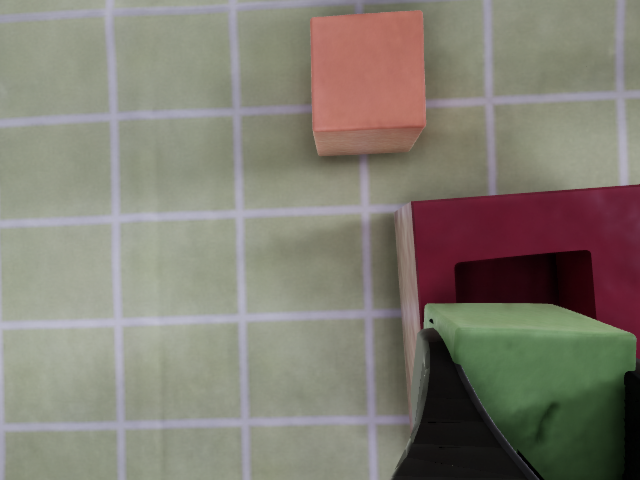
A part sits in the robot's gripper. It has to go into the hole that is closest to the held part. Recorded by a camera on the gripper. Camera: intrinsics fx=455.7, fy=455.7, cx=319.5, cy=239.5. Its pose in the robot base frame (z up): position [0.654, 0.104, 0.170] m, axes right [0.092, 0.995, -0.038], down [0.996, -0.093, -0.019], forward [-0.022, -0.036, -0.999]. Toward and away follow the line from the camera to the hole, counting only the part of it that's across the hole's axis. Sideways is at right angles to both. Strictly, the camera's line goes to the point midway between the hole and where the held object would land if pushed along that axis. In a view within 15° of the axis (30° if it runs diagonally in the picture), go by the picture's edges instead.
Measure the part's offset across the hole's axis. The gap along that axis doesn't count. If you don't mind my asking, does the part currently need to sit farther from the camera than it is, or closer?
farther
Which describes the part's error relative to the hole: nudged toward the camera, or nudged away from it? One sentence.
It's nudged toward the camera.
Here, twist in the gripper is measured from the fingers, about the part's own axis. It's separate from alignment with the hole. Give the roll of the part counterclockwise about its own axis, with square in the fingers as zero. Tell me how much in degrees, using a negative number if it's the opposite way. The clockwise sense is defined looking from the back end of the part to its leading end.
-1
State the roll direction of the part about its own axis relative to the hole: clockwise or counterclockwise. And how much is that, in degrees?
6° clockwise
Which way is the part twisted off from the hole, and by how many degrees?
Clockwise, 6°
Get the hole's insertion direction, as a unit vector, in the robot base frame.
[0.00, 0.00, -1.00]
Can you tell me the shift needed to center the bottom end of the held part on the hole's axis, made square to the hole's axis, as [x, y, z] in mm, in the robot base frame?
[-10.0, 13.4, 0.0]
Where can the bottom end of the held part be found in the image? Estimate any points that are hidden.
[487, 366]
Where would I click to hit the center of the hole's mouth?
[526, 322]
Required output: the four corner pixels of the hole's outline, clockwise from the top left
[451, 259], [590, 249], [602, 386], [462, 394]
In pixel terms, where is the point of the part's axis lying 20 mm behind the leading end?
[516, 389]
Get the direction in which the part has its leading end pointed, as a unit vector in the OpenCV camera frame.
[0.04, 0.02, 1.00]
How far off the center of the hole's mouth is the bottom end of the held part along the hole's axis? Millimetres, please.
5 mm
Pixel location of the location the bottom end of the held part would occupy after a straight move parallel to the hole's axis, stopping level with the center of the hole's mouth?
[481, 361]
